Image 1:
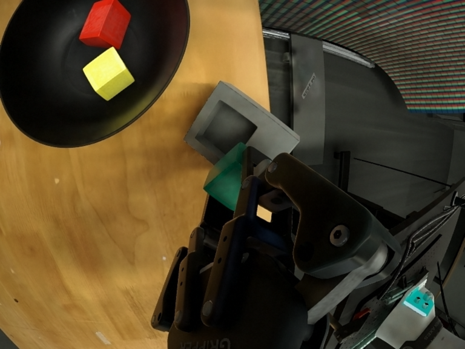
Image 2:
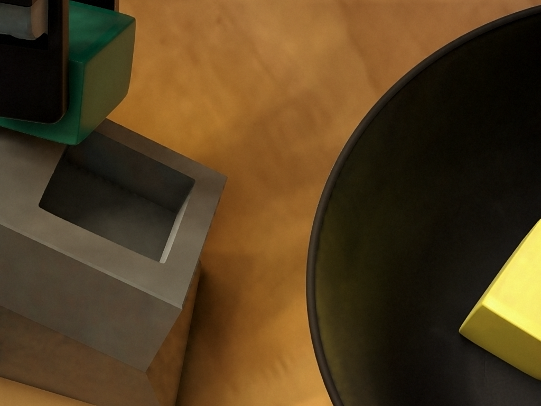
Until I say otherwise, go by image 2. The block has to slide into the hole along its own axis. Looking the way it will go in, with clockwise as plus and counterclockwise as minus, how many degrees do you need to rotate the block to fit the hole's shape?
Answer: -11°
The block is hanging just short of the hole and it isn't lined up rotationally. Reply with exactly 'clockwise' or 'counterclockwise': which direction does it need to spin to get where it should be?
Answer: counterclockwise
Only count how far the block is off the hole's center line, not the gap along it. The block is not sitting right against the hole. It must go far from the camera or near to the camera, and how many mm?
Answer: Near to the camera, by 13 mm.
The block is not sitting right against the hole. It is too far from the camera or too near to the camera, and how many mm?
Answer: Too far from the camera, by 13 mm.
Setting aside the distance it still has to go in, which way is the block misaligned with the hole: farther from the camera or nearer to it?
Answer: Farther
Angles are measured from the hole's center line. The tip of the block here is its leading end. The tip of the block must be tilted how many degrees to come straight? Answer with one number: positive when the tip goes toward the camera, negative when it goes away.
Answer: -7°
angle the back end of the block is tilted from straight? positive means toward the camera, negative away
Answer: -7°
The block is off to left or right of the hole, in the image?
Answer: Left
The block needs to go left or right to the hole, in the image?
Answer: Right
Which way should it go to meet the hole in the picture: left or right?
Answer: Right
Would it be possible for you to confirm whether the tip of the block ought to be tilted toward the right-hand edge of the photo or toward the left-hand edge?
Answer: It ought to be tilted toward the left-hand edge.
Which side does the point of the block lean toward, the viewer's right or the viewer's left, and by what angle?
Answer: The viewer's right, 18°
